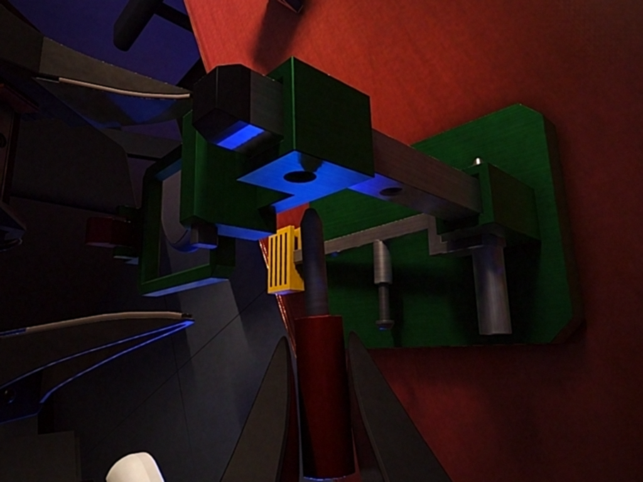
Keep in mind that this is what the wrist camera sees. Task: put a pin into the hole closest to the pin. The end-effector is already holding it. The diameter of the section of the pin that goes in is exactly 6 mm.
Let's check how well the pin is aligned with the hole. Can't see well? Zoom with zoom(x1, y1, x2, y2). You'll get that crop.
zoom(210, 150, 410, 350)
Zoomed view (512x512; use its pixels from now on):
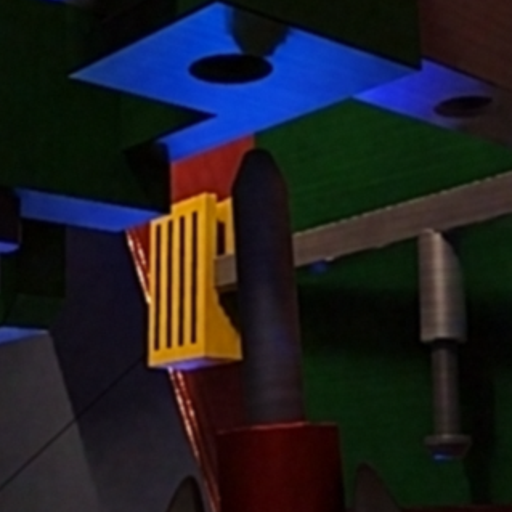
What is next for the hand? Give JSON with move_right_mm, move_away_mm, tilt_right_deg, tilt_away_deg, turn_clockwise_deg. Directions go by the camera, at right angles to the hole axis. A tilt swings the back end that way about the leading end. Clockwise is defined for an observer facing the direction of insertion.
{"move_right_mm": -2.4, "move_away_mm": -6.0, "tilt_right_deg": -2, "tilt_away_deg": 1, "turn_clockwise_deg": 0}
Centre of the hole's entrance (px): [230, 67]
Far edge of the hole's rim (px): [231, 79]
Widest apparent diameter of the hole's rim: 67 px
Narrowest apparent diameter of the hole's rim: 24 px
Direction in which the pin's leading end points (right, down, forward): [-0.07, -0.97, 0.24]
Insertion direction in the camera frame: [-0.04, -0.97, 0.22]
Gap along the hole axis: 7 mm
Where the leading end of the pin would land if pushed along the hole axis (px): [254, 87]
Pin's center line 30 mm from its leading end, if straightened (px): [267, 441]
